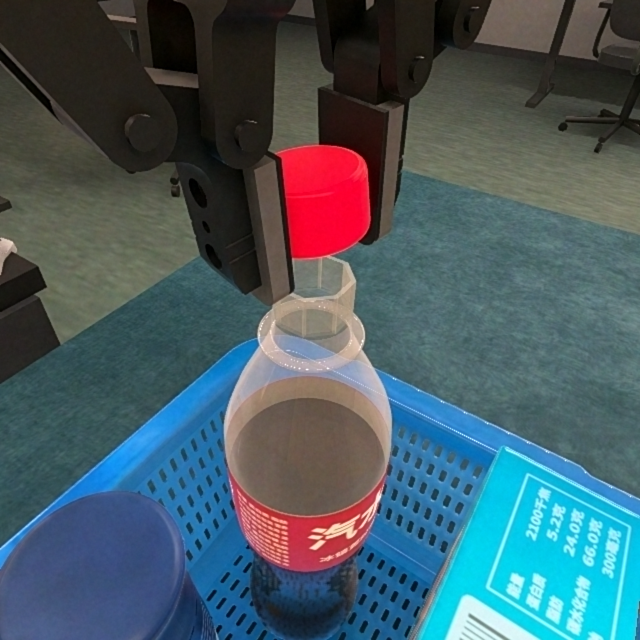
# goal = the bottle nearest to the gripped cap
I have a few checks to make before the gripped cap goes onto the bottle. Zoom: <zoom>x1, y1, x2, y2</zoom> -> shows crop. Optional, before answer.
<zoom>190, 140, 400, 350</zoom>
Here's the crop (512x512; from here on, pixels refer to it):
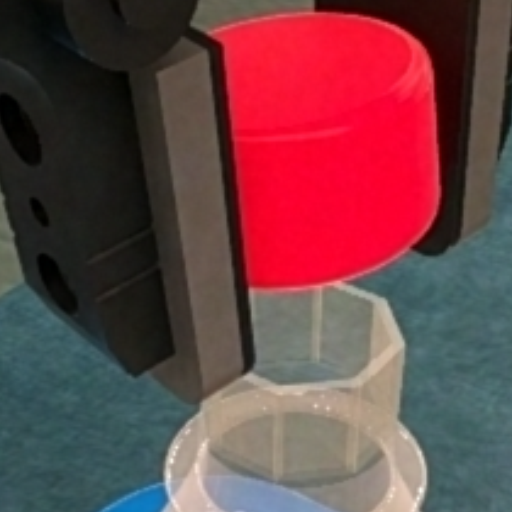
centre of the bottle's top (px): (300, 329)
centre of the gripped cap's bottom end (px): (301, 217)
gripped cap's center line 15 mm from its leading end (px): (281, 83)
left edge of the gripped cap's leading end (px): (165, 232)
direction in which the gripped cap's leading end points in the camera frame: [0.12, 0.75, 0.65]
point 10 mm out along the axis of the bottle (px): (302, 254)
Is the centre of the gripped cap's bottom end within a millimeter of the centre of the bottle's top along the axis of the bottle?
no
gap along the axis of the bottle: 14 mm
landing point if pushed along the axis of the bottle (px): (298, 329)
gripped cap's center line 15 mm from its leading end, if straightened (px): (304, 82)
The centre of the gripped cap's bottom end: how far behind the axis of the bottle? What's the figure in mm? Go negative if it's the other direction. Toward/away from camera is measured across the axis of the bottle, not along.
0
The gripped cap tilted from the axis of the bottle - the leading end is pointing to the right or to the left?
right
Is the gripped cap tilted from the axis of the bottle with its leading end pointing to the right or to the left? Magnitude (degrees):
right, 9 deg
